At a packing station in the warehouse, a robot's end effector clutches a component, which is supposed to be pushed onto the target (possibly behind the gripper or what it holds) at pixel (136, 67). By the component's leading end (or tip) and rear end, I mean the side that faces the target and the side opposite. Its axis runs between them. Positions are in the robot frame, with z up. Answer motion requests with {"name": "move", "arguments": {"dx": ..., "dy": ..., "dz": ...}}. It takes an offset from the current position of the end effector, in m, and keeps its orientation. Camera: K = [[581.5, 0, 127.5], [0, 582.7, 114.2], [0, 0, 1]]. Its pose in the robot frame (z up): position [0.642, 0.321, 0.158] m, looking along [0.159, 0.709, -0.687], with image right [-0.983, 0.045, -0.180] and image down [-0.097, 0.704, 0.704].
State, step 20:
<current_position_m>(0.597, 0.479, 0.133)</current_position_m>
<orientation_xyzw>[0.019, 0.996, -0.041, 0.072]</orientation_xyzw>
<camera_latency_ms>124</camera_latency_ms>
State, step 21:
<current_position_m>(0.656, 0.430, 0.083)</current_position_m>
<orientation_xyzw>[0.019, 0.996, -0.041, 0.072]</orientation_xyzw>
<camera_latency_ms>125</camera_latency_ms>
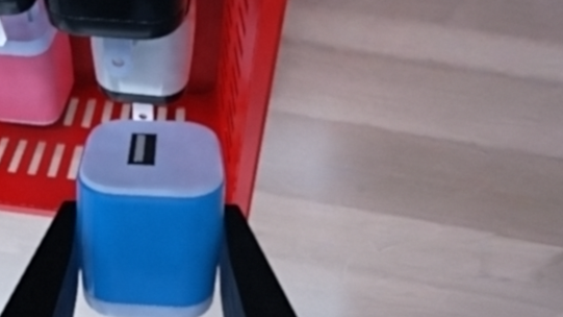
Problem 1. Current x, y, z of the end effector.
(0.656, 0.430, 0.083)

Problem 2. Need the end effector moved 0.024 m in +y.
{"name": "move", "arguments": {"dx": 0.000, "dy": 0.024, "dz": 0.000}}

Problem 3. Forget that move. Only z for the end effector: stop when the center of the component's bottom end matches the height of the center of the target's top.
{"name": "move", "arguments": {"dx": 0.000, "dy": 0.000, "dz": -0.036}}
